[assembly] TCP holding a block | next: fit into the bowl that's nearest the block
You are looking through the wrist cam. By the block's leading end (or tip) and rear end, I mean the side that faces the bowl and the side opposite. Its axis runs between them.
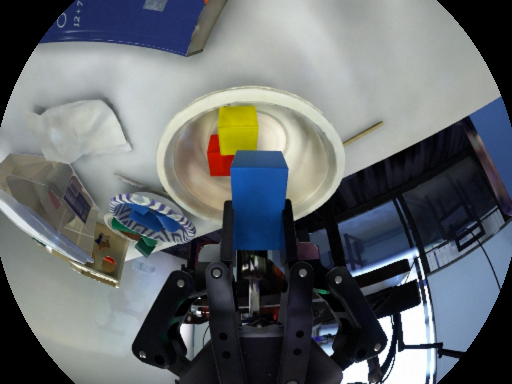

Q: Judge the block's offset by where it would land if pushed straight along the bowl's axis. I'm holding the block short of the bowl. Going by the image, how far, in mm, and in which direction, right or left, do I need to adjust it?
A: 6.5 mm, left
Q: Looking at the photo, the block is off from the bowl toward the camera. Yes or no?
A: Yes
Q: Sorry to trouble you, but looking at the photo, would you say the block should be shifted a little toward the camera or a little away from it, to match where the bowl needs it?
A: away
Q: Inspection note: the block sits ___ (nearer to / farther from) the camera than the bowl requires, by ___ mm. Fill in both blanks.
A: Nearer to, 9.1 mm
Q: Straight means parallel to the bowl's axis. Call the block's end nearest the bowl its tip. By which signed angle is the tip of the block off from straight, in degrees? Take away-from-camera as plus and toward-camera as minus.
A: +22°
